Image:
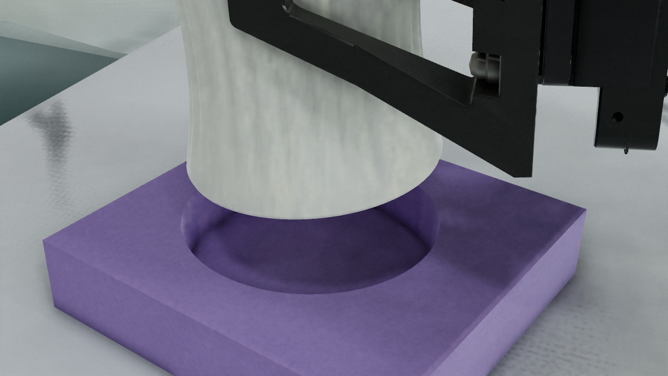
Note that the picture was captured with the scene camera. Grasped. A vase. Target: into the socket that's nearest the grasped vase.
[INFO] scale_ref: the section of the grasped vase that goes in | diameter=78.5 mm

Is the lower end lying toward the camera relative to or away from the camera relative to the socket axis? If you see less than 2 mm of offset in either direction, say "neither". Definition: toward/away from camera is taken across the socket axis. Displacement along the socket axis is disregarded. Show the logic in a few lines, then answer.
Lower end at (314, 153), socket at (310, 215)
Gap along the axis ≈ 20.2 mm
Pushed straight in, it lands at (314, 208)
Its miss has a component of 7.0 px away from the camera
Scale that way ≈ 1.68 px/mm
Offset = 7.0 / 1.68 = 4.2 mm
So: away
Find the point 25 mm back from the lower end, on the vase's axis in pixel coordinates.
(307, 78)
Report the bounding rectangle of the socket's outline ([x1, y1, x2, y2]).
[181, 154, 439, 293]
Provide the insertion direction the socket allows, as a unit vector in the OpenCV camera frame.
[-0.01, 0.86, 0.51]
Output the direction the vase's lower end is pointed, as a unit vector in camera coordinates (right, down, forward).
[0.08, 0.86, 0.50]
